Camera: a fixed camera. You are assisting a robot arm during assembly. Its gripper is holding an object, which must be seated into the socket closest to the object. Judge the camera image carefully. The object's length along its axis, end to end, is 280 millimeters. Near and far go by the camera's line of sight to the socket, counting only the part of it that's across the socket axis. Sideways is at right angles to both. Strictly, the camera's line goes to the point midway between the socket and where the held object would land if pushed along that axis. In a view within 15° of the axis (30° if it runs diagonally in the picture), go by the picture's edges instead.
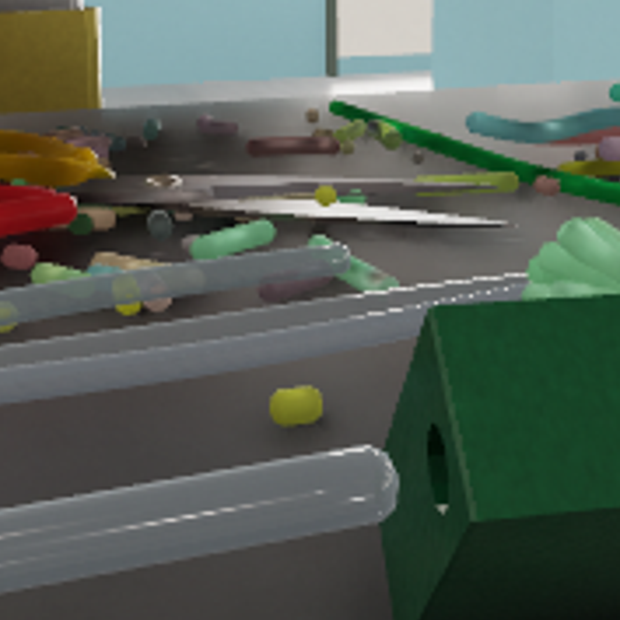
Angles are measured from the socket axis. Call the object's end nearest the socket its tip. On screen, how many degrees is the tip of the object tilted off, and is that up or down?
5°, up
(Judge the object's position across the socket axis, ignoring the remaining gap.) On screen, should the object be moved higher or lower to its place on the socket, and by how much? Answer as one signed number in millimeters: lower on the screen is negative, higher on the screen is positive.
+1 mm
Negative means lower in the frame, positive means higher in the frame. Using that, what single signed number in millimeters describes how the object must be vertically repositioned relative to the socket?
+1 mm
